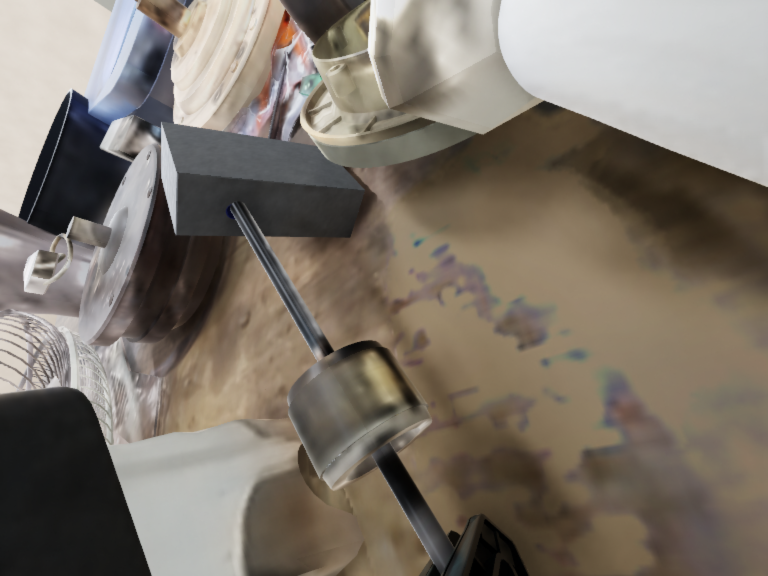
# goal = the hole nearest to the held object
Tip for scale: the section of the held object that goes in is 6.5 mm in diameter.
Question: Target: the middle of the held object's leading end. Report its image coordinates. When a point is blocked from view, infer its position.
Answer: [236, 205]
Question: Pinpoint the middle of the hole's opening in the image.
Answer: [235, 211]
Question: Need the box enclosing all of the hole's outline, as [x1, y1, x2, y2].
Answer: [226, 204, 243, 218]
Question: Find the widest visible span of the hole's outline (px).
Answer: 17 px
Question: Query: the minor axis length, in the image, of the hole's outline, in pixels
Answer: 14 px
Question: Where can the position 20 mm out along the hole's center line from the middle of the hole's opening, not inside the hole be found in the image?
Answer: [245, 234]
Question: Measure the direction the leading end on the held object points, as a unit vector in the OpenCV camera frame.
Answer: [-0.54, -0.71, 0.46]
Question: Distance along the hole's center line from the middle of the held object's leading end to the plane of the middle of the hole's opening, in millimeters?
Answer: 8 mm
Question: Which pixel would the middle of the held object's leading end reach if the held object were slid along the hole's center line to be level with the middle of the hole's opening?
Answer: [232, 197]
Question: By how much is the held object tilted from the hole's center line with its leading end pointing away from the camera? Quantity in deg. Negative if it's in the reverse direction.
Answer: -10
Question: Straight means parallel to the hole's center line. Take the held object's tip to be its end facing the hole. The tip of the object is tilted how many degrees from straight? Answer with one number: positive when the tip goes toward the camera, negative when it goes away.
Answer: +10°
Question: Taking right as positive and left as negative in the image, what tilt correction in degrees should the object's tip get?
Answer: 4°
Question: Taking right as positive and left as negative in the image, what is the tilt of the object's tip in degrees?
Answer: -4°
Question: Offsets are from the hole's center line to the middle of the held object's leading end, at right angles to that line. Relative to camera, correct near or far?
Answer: Far
